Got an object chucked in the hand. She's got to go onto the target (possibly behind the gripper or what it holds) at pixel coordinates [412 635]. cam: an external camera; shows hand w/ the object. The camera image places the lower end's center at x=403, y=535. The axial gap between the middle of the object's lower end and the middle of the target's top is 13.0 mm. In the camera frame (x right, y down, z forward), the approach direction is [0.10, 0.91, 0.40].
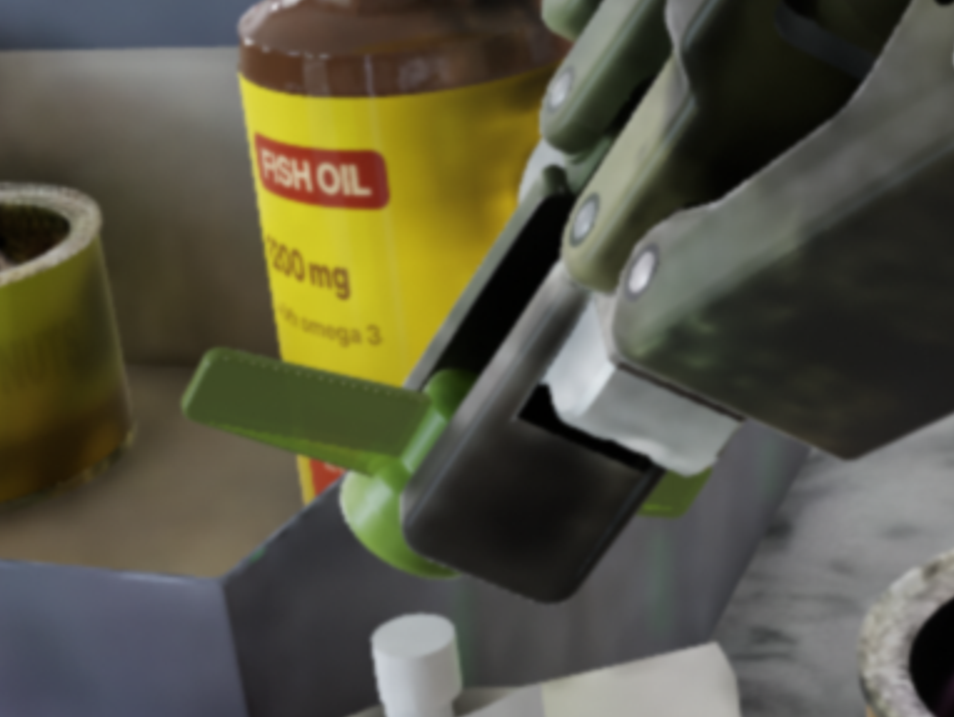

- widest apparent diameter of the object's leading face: 150 px
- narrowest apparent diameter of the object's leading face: 82 px
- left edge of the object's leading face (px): x=335, y=513
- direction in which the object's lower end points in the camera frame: [-0.47, 0.75, 0.47]
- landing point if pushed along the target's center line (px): x=417, y=634
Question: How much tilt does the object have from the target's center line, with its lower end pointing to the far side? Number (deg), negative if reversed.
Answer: 13
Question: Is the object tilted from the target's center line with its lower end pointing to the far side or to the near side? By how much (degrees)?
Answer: 13 degrees to the far side
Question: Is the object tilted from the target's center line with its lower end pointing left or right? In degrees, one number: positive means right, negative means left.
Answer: -32
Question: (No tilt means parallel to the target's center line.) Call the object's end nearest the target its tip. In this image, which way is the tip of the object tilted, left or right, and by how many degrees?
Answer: Left, 32 degrees
